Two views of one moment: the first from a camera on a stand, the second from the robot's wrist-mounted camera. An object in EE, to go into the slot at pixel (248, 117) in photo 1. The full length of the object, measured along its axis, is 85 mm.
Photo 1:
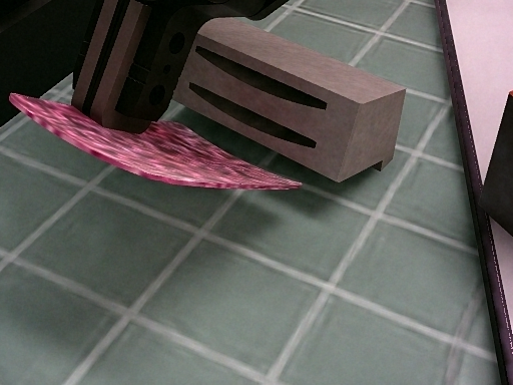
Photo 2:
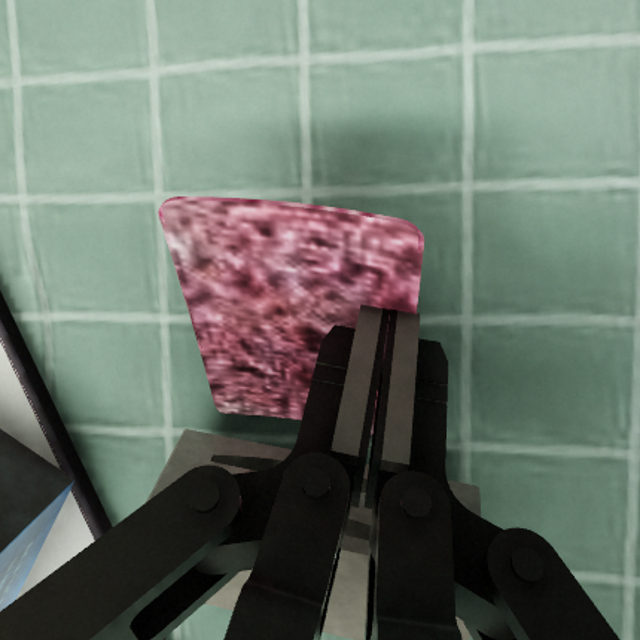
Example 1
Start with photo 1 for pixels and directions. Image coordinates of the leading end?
[239, 157]
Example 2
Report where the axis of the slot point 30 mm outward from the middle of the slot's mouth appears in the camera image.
[193, 134]
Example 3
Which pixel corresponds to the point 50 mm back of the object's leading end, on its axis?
[158, 147]
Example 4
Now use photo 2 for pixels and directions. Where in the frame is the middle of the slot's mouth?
[310, 473]
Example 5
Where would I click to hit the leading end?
[308, 422]
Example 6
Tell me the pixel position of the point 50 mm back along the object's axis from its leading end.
[297, 317]
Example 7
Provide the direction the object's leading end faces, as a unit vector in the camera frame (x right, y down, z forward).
[0.04, 0.73, 0.69]
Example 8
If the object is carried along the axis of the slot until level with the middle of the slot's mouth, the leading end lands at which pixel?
[307, 438]
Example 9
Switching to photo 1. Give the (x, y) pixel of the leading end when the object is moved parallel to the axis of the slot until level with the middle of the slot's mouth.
[249, 153]
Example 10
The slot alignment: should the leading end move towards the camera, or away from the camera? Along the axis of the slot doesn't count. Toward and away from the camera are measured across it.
Towards
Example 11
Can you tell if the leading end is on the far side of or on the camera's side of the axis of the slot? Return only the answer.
Far side
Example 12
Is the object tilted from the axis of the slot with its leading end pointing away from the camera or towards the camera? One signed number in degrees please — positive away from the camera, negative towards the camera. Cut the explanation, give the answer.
13.6
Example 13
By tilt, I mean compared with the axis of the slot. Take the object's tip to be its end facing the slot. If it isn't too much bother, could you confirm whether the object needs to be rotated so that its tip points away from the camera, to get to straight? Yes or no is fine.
No
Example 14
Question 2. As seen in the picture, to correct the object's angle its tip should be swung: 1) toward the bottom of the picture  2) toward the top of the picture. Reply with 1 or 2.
2
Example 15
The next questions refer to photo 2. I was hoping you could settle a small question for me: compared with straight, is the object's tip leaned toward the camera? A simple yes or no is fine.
No
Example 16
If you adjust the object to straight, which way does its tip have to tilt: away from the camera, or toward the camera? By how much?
Toward the camera, 17.9 degrees
